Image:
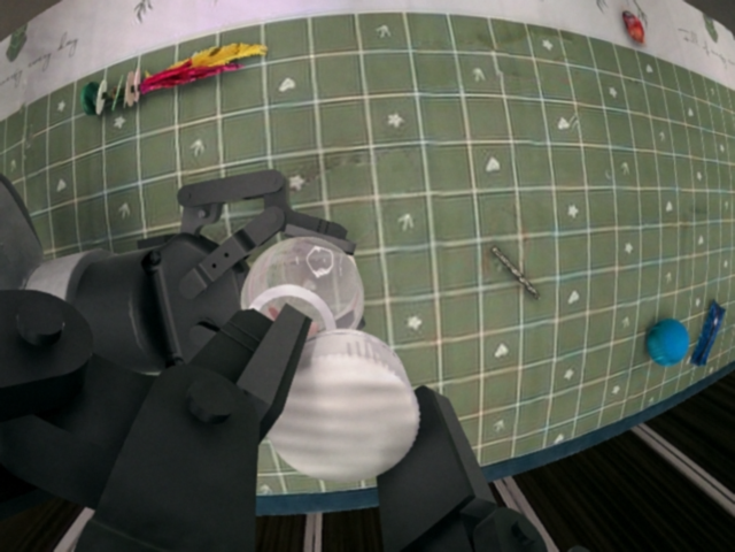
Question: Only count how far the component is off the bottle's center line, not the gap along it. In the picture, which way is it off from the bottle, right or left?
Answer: right
